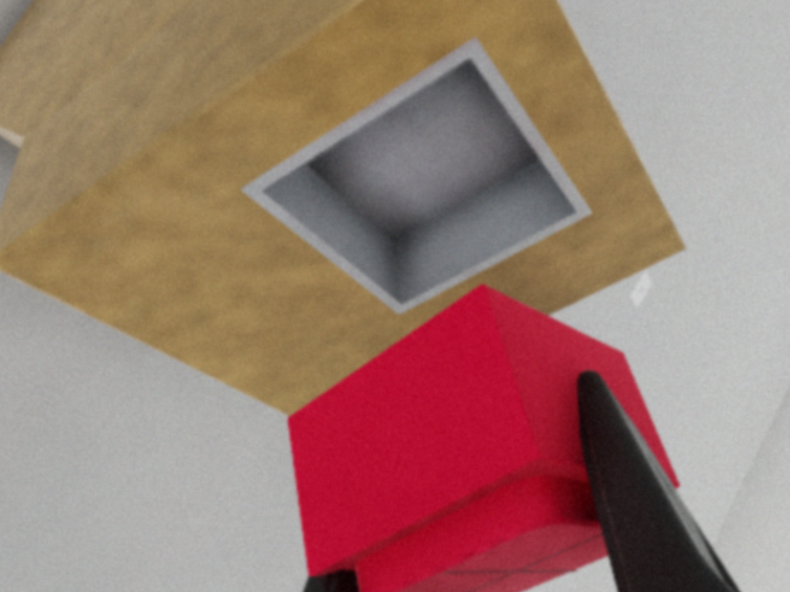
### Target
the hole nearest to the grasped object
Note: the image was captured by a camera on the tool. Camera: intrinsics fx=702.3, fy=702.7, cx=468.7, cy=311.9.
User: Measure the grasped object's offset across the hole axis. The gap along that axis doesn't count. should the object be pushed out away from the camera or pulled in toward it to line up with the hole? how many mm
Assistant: pulled in toward the camera, 7 mm
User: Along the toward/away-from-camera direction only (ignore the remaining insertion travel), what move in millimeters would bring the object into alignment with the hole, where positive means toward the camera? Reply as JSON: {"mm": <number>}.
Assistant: {"mm": 7}
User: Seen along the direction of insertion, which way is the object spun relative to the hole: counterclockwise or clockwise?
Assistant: It's spun counterclockwise.
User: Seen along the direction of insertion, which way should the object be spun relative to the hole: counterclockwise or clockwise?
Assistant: It should be spun clockwise.
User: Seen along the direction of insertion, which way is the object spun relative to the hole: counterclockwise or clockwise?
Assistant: It's spun counterclockwise.
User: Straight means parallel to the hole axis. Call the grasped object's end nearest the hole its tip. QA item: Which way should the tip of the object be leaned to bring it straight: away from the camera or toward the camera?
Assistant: The tip should be leaned 6° away from the camera.
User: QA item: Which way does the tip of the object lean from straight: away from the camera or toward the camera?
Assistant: The tip leans 6° toward the camera.
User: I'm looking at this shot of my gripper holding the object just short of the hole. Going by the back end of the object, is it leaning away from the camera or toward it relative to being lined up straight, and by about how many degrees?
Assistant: Away from the camera, 6°
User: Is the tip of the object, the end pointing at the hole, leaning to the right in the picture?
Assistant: No
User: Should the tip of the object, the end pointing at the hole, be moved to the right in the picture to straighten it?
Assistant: Yes
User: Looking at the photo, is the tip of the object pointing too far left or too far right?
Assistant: It's pointing too far left.
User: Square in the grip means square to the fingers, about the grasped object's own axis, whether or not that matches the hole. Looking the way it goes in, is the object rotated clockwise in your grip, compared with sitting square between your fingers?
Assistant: No
